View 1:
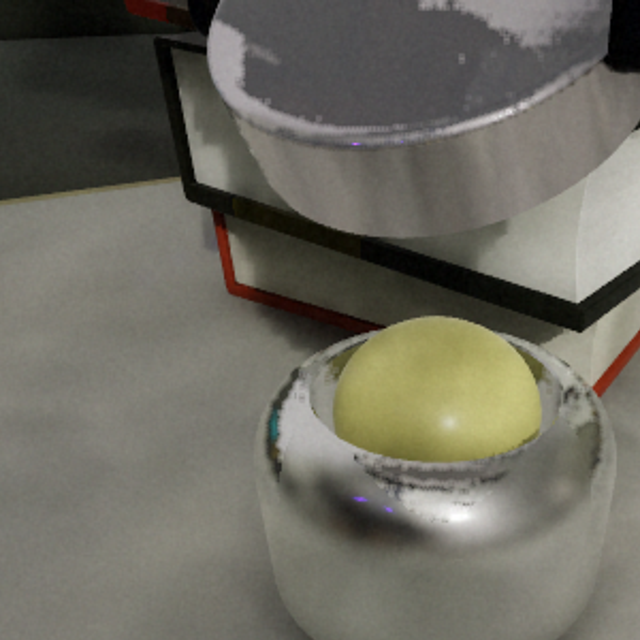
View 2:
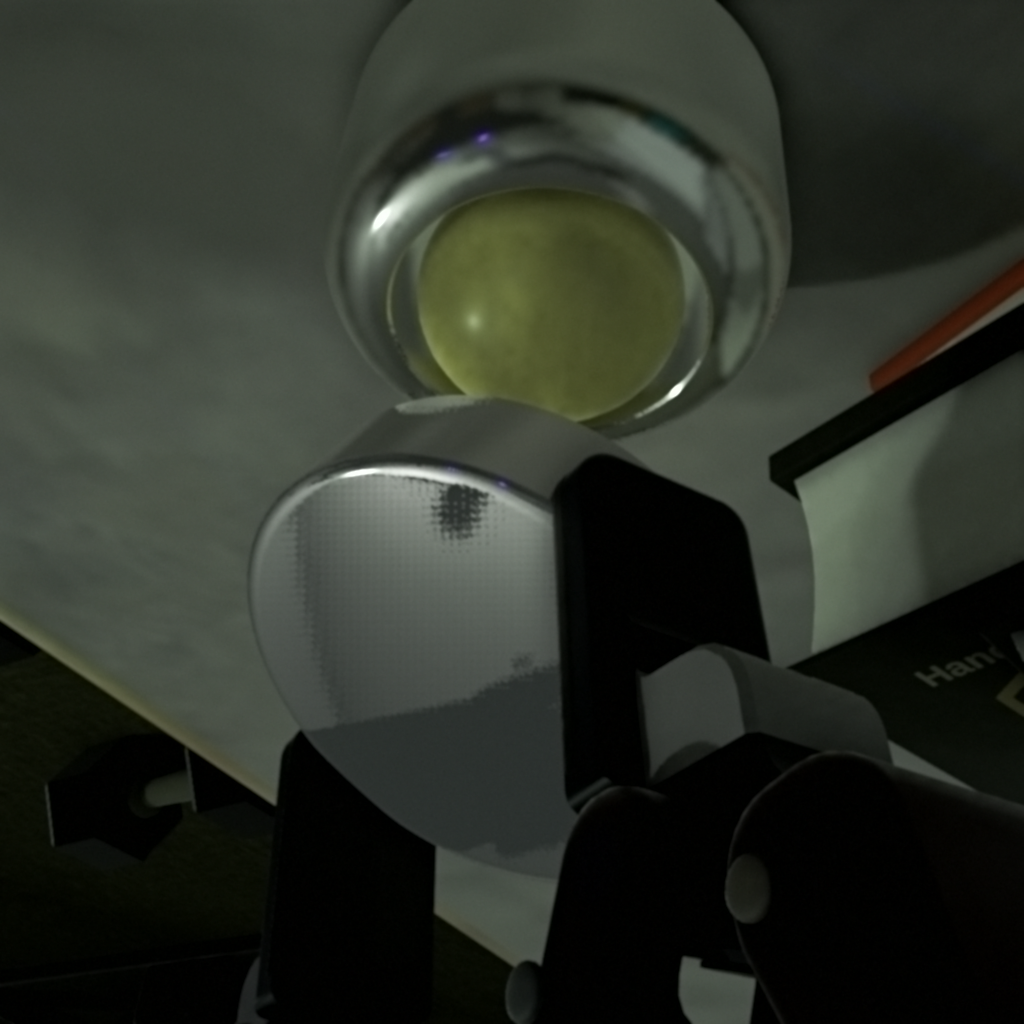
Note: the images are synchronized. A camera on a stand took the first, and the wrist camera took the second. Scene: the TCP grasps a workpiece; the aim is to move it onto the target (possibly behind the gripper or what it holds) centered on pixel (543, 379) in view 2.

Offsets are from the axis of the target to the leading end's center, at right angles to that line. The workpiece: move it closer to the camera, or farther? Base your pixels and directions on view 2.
Closer

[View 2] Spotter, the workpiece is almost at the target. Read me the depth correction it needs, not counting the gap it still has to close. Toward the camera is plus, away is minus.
+1.6 mm

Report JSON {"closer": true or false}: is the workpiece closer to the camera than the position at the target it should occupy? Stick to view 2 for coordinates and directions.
{"closer": false}

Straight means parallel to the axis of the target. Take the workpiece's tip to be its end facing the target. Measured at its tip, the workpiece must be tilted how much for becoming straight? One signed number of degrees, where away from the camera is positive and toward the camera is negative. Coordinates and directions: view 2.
-15.0°

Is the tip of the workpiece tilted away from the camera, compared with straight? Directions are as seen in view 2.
Yes

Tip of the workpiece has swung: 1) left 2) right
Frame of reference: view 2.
2

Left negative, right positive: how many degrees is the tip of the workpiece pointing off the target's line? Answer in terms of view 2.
22.5°
